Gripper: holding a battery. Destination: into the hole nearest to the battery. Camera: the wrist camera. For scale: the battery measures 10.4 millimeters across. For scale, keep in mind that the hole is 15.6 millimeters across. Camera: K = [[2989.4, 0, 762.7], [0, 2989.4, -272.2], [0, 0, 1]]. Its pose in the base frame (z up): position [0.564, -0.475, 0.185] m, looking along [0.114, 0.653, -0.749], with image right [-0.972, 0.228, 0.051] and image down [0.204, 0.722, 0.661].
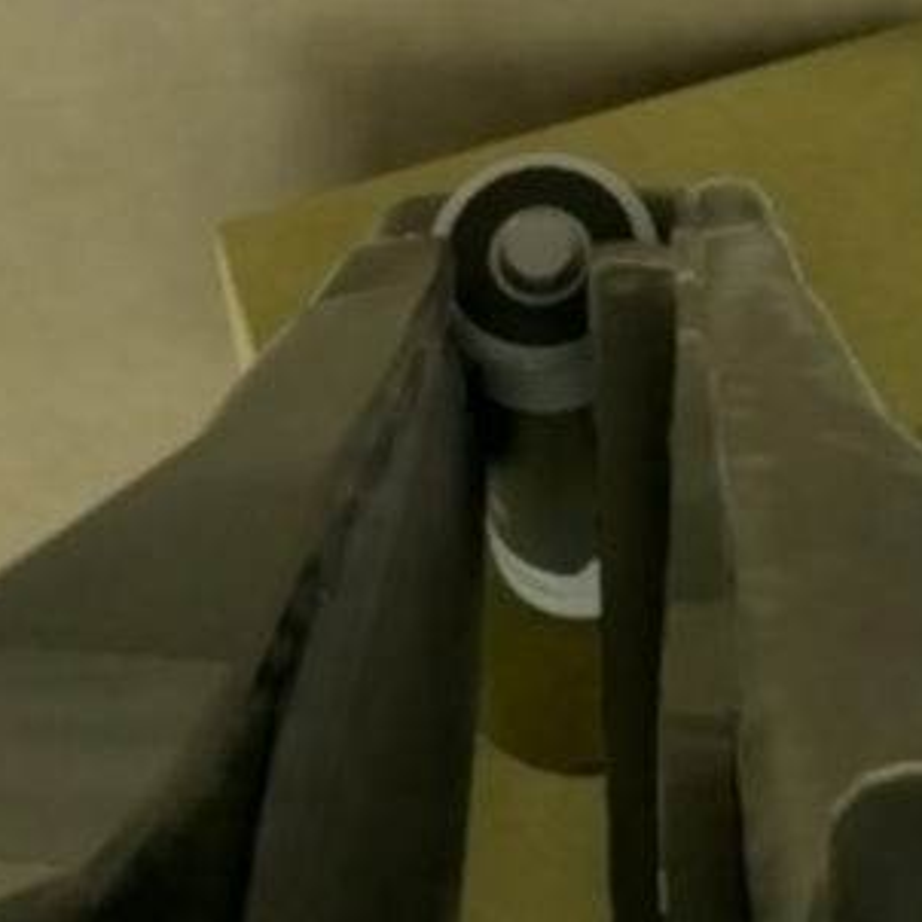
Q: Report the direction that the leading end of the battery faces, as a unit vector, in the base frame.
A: [0.21, 0.93, -0.30]
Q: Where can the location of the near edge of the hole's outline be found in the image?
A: (598, 776)
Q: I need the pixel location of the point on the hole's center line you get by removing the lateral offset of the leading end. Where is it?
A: (585, 599)
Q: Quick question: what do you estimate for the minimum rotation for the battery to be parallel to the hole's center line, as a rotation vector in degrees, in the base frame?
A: [17, -4, -1]
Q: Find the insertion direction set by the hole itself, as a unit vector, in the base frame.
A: [0.23, 0.97, 0.00]
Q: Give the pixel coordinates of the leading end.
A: (583, 528)
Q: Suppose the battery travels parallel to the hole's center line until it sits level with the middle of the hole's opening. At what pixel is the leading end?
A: (587, 579)
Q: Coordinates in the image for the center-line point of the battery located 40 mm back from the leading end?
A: (543, 273)
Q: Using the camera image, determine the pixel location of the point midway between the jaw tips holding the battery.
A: (547, 218)
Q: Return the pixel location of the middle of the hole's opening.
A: (589, 650)
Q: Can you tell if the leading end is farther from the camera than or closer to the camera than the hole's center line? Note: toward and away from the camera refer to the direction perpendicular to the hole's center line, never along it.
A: farther
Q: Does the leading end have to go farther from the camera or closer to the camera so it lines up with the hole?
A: closer
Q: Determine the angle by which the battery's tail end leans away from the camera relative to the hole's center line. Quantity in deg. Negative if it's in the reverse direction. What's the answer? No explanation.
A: -17.2
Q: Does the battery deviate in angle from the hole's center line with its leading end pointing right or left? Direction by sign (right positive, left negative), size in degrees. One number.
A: 1.5
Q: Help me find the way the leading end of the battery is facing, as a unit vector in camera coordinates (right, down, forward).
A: [-0.01, 0.52, 0.85]
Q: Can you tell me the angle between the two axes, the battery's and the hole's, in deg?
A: 17.2°
